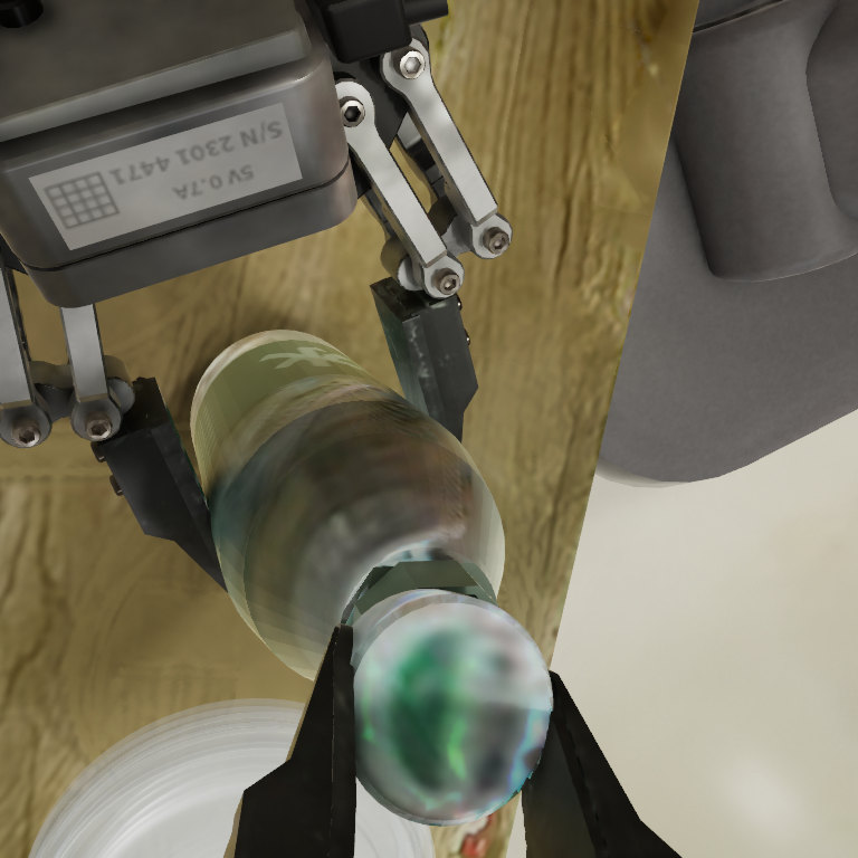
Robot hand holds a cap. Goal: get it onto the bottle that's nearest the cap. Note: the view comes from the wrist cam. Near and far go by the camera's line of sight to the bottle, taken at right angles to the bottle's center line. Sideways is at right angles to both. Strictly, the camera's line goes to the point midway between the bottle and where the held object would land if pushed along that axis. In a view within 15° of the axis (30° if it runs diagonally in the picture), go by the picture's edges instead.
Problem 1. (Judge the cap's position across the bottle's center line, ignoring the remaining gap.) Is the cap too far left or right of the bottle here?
left
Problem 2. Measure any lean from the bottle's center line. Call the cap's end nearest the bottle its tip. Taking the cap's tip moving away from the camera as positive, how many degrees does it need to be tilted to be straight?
-17°
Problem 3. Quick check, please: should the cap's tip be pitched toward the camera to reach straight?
Yes
